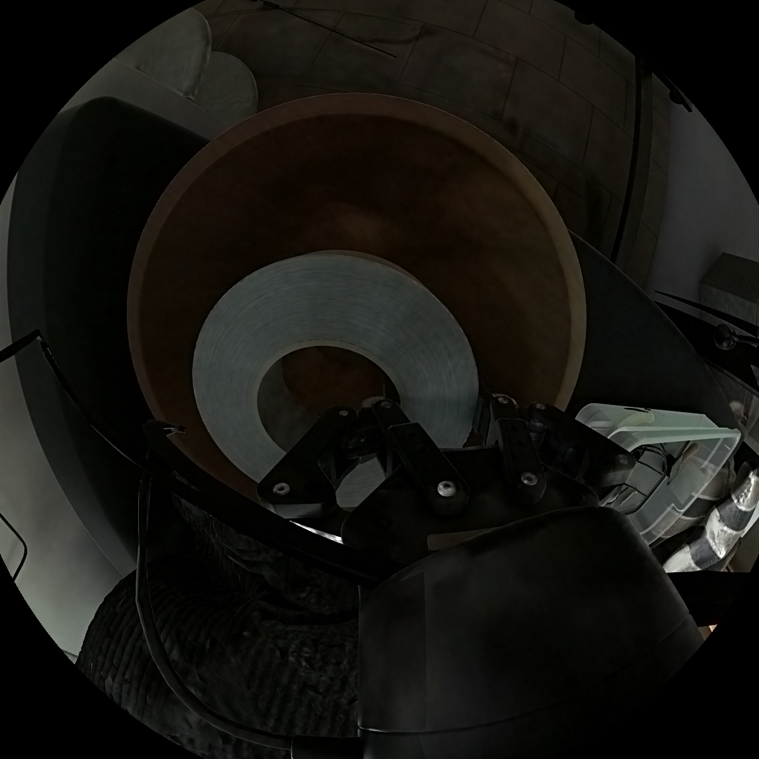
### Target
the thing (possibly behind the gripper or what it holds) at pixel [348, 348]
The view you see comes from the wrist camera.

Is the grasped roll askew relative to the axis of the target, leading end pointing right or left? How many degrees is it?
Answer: 1° left

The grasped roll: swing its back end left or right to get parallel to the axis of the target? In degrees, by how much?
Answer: 1° left

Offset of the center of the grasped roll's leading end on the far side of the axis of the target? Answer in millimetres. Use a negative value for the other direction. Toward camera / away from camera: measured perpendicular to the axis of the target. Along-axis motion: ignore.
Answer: 12

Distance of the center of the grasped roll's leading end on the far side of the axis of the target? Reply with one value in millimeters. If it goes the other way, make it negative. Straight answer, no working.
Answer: 12

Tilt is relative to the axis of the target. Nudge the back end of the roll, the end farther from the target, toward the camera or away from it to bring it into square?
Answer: Toward the camera

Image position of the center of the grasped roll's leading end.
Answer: [337, 372]

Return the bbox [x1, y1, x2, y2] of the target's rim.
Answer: [188, 162, 520, 479]

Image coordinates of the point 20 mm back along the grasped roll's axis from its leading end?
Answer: [333, 387]

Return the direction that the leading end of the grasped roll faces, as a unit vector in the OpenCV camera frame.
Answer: [-0.02, -0.47, 0.88]

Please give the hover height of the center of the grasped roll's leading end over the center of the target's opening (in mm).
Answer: 18

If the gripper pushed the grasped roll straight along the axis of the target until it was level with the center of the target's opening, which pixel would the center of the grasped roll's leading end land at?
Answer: [340, 362]

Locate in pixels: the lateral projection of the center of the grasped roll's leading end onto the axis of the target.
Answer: [346, 357]

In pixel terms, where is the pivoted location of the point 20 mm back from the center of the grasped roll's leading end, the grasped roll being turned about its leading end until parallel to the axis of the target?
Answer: [333, 386]
